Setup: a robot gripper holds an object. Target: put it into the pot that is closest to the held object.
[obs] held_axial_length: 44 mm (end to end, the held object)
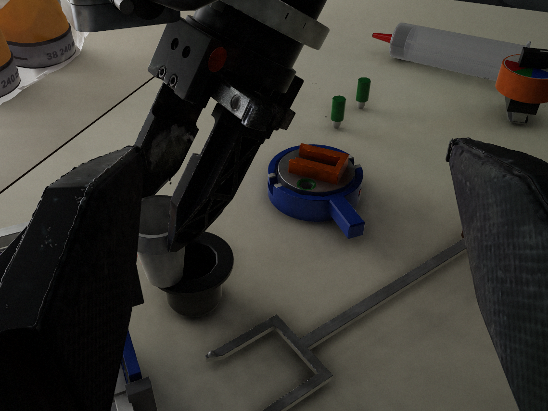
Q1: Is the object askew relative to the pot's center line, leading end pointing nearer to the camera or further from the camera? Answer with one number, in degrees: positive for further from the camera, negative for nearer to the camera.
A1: +1

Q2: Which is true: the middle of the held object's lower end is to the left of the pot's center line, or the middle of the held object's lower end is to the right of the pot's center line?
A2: Left

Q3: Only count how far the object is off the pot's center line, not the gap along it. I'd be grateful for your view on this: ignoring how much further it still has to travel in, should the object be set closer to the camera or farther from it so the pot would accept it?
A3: farther

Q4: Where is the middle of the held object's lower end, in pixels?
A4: x=165, y=274

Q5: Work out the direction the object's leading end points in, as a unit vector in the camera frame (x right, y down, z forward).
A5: [0.00, 0.76, 0.65]

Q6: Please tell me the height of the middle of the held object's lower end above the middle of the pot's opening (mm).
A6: 1

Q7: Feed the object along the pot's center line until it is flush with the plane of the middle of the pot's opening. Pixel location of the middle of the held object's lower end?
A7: x=165, y=275

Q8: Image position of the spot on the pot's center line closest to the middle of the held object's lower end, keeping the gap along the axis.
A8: x=190, y=258
